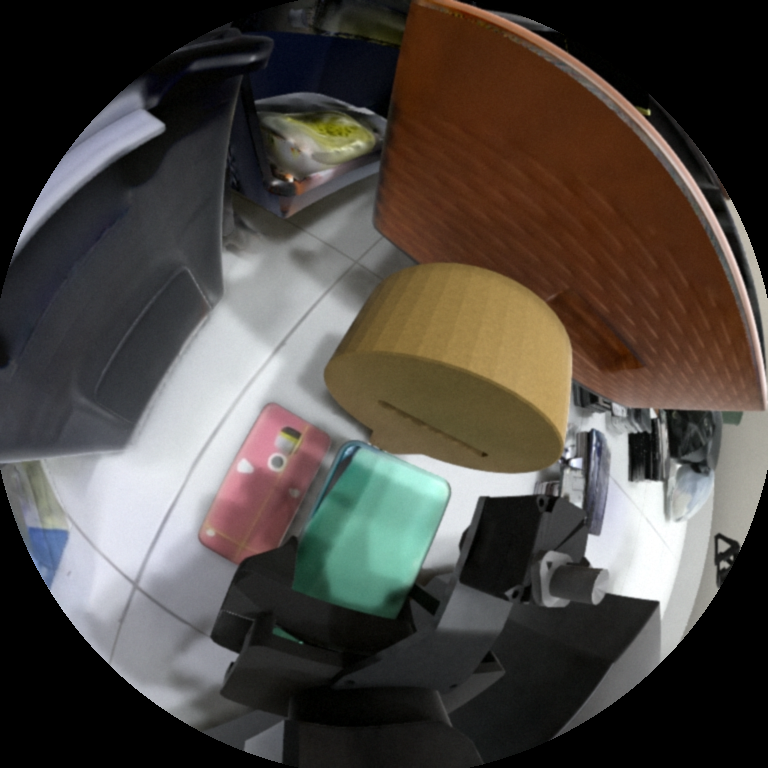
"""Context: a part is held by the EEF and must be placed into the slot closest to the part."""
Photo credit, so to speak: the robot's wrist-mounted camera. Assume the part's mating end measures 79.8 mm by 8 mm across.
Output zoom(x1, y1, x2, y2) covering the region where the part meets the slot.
zoom(240, 340, 600, 700)
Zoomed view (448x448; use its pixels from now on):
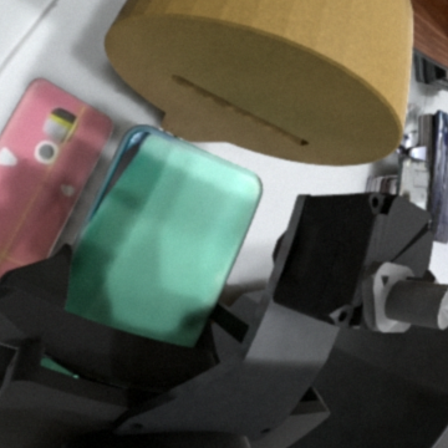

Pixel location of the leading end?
[203, 150]

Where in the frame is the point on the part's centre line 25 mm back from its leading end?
[184, 195]

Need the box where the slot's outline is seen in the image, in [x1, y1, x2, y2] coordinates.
[169, 75, 309, 145]

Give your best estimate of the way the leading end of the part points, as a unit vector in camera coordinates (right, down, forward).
[0.39, -0.84, 0.38]

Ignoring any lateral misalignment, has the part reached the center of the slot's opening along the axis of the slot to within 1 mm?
No

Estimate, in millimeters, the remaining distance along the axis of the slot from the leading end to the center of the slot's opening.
23 mm

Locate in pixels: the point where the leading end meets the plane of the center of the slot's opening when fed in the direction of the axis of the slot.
[219, 110]

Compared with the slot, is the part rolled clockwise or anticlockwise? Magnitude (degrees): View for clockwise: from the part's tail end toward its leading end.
1° anticlockwise

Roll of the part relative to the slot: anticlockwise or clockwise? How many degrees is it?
1° anticlockwise

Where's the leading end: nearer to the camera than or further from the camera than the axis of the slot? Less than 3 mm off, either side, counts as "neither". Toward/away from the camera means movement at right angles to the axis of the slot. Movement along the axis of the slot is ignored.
Further

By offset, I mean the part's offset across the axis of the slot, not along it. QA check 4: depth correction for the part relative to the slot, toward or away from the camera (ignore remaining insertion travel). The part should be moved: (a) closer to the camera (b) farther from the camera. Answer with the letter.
a
